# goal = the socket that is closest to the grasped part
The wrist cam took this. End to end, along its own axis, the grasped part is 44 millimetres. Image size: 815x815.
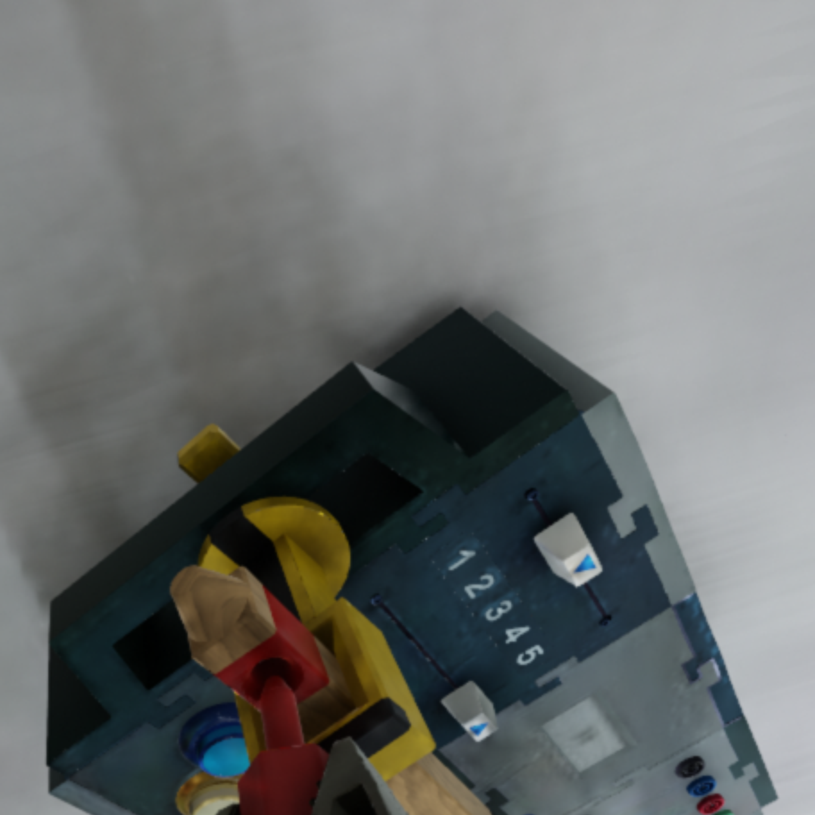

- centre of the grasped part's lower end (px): [274, 680]
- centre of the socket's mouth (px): [273, 679]
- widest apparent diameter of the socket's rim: 56 px
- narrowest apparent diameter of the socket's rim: 39 px
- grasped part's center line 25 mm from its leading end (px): [292, 787]
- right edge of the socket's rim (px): [300, 671]
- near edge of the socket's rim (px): [267, 660]
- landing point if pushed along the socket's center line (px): [271, 672]
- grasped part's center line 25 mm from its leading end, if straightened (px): [303, 782]
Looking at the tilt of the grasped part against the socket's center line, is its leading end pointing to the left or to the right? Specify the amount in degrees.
right, 5°
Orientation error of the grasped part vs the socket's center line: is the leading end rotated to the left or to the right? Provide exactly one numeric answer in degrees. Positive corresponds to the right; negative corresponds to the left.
5
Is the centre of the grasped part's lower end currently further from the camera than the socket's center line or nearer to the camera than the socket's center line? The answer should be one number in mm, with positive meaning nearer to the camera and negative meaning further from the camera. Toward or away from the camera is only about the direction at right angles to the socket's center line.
2
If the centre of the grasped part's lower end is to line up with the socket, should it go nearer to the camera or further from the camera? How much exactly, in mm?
further, 2 mm
